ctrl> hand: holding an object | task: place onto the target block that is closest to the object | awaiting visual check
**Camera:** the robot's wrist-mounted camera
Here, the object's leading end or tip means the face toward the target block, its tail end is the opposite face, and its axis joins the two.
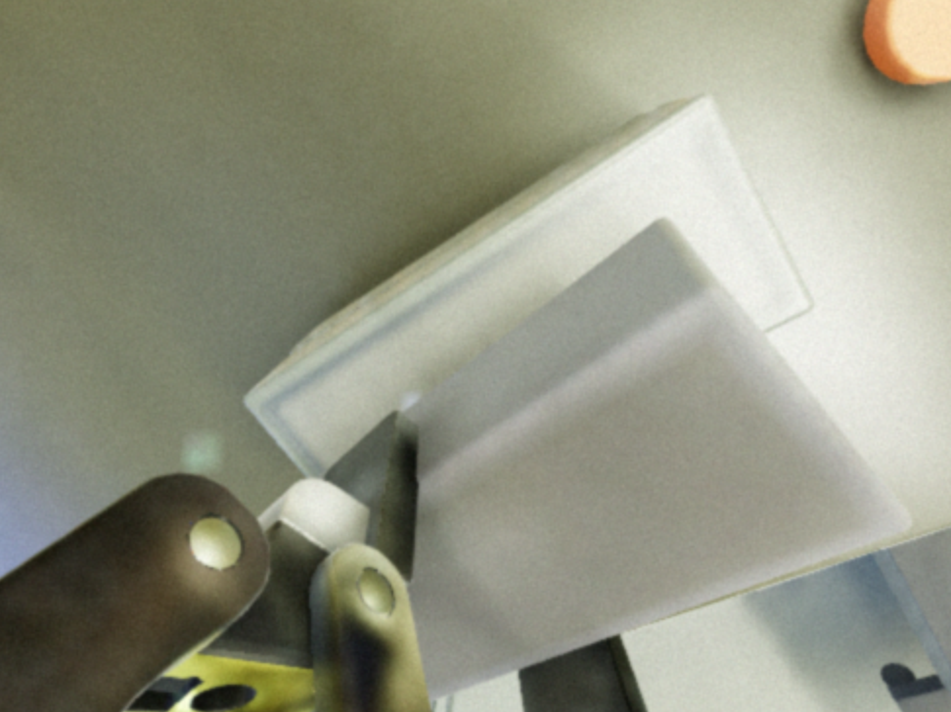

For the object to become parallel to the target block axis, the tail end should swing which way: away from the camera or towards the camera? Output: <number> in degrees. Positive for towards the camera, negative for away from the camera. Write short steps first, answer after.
If it were straight, the object would be seen about 35° from end-on
It's seen about 45° from end-on
Its tail end leans 45 - 35 = 10° away from the camera, so its leading end points towards the camera
Answer: 10
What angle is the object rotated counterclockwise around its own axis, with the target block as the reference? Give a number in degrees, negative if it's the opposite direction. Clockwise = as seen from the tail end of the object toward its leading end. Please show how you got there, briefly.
Across its leading end, its midline runs from [402, 409] to [553, 537]
Matched to the target block, that would run from [416, 400] to [539, 543]
So it's rolled about 9° counterclockwise
Answer: 9
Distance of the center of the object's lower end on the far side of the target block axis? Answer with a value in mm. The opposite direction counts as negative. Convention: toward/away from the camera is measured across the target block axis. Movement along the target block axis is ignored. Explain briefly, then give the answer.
Leading end at [482, 477], target block at [495, 360]
Gap along the axis ≈ 11.1 mm
Pushed straight on, it lands at [485, 451]
Its miss has a component of 90.9 px away from the camera
Scale that way ≈ 3.68 px/mm
Offset = 90.9 / 3.68 = 24.7 mm
Answer: 24.7
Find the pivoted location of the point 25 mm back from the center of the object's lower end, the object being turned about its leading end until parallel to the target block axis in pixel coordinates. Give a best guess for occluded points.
[474, 555]
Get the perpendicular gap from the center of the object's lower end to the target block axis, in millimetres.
24.7 mm
